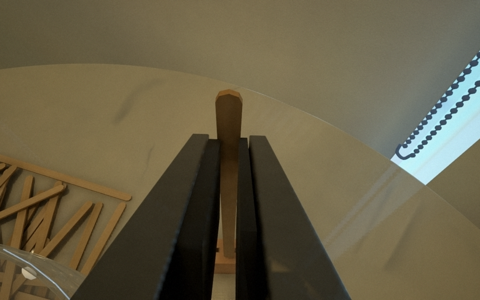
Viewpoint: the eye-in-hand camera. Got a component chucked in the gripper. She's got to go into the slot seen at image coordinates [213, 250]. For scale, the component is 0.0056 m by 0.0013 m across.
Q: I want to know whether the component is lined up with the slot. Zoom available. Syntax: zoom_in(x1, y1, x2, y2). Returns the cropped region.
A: zoom_in(160, 200, 260, 300)
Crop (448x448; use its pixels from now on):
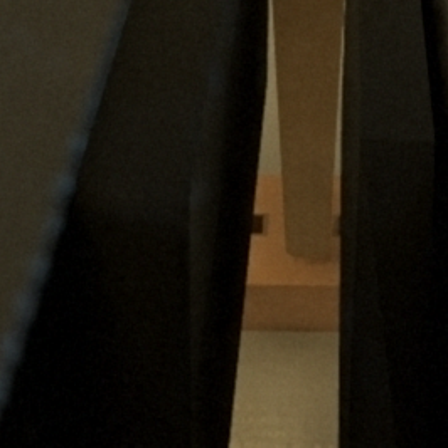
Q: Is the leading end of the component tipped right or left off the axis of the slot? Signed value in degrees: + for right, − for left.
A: -1
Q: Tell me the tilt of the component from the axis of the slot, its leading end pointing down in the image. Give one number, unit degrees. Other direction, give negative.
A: -1
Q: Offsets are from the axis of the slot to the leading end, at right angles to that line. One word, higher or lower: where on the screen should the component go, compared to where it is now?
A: higher
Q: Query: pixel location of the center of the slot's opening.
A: [237, 224]
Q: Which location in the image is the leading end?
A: [307, 253]
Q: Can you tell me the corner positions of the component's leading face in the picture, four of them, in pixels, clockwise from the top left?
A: [291, 247], [325, 249], [324, 259], [290, 257]
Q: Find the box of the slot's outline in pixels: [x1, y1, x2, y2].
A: [212, 214, 263, 234]
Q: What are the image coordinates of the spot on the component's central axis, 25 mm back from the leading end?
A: [307, 202]
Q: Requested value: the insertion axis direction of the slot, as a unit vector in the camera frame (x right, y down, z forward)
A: [-0.02, 0.56, 0.83]
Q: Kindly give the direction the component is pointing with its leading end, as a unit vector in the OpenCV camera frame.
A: [-0.03, 0.54, 0.84]
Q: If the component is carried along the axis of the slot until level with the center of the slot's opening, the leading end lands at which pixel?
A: [307, 258]
